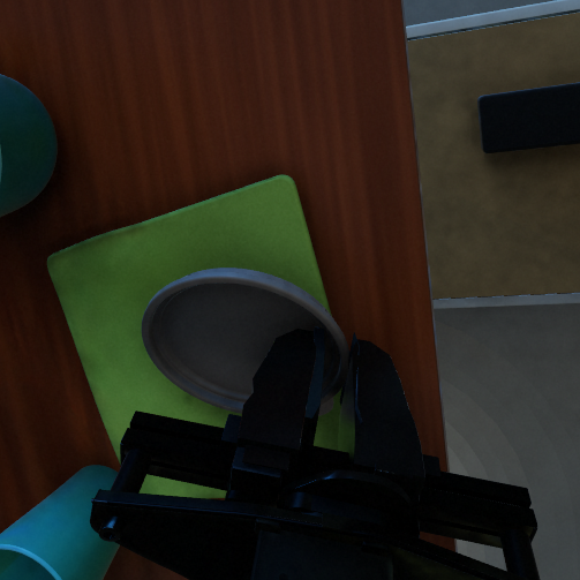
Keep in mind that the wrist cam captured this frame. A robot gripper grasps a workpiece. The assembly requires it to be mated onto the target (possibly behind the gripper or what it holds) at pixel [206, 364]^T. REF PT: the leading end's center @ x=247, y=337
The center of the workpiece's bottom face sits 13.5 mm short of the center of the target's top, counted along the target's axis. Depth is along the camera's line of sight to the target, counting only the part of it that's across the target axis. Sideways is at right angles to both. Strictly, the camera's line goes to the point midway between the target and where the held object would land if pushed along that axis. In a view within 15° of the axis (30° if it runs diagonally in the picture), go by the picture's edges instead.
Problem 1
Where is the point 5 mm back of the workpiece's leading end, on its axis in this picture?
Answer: x=243, y=349
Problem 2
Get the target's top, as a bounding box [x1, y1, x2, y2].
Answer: [36, 171, 395, 521]
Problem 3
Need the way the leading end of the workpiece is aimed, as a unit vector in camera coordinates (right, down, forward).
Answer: [0.19, -0.61, 0.77]
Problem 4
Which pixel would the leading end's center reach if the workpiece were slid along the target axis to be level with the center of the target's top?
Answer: x=259, y=321
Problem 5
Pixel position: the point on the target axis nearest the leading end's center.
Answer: x=192, y=381
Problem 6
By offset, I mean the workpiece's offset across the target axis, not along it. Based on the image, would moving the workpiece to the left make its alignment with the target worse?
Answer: No
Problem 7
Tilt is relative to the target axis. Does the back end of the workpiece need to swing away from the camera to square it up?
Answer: No
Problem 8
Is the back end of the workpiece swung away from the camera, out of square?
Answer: Yes
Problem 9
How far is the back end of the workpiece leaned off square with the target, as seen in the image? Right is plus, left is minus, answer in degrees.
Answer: 17.9°
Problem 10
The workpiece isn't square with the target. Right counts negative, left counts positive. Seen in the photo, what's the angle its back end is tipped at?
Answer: -17.9°
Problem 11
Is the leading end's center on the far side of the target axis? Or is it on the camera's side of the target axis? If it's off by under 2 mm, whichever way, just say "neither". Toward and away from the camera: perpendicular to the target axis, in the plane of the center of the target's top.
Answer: camera's side
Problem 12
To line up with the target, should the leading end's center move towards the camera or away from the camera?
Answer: away
